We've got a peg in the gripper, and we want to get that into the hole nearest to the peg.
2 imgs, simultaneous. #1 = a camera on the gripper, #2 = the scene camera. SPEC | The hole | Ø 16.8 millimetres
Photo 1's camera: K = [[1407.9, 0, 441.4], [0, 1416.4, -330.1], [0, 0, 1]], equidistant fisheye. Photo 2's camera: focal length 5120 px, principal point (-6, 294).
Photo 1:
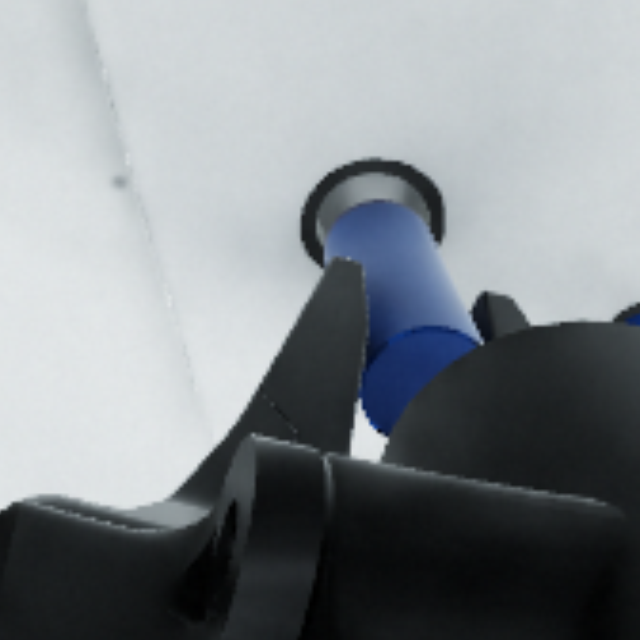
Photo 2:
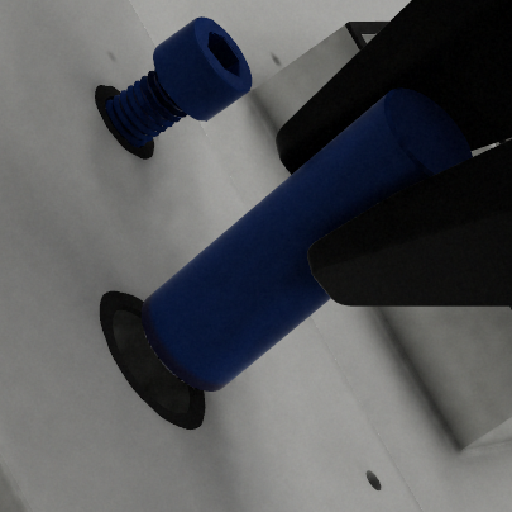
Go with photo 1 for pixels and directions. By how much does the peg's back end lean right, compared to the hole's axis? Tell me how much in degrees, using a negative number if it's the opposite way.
3

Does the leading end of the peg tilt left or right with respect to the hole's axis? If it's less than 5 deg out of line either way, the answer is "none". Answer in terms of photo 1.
none

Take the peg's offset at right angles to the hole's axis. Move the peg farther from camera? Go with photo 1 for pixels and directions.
No

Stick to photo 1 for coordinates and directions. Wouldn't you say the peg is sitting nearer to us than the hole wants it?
No

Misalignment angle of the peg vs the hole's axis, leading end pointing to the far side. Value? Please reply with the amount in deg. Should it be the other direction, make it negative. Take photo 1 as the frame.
8

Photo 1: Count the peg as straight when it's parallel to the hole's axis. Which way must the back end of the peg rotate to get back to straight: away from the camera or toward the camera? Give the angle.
Away from the camera, 8°

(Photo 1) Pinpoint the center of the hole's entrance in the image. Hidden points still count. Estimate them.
(372, 224)

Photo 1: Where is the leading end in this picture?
(377, 249)

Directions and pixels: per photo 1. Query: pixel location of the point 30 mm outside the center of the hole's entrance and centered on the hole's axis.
(392, 325)

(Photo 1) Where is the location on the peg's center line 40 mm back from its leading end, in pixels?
(417, 354)

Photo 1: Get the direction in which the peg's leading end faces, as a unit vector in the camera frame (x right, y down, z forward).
[-0.16, 0.07, 0.98]

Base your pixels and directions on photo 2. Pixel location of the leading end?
(183, 344)

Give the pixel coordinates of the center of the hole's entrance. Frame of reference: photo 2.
(153, 360)

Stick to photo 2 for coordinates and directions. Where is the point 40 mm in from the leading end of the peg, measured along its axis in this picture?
(379, 177)

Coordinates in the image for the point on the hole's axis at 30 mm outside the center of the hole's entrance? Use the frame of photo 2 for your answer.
(321, 245)

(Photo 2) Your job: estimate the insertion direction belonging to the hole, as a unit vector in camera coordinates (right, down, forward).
[-0.74, 0.52, 0.43]

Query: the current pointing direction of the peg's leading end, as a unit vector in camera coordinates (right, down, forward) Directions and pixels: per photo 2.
[-0.63, 0.56, 0.53]

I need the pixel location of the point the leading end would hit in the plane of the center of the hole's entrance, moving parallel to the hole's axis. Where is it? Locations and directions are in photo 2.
(161, 359)

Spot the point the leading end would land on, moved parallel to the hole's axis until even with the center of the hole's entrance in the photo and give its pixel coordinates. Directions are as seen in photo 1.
(375, 237)

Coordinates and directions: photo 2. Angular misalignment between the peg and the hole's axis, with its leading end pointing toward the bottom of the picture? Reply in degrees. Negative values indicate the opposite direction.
5
